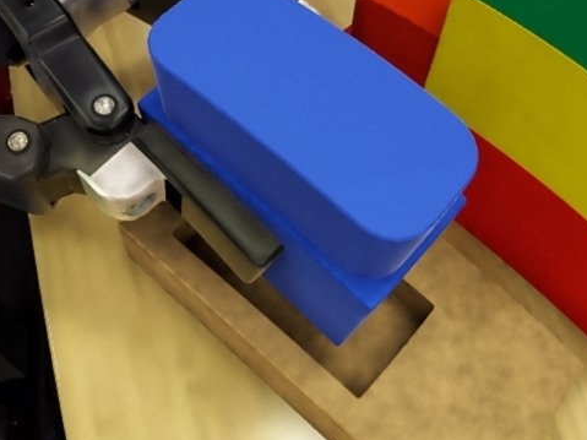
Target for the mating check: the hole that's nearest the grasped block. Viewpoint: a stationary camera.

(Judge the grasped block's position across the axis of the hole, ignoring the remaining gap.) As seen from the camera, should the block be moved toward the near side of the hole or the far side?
near
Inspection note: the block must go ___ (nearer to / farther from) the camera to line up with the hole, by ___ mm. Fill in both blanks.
Nearer to, 10 mm
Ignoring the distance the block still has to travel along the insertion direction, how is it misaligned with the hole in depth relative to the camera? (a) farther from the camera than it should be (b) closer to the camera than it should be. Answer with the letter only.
a
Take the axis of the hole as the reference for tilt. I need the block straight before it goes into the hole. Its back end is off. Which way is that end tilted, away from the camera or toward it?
Toward the camera.
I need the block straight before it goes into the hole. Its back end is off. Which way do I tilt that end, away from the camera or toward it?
Away from the camera.
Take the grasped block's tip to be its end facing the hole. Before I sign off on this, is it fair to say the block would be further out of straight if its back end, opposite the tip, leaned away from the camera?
No
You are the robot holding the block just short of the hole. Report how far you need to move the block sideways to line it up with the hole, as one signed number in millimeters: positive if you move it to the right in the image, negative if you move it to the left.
+6 mm
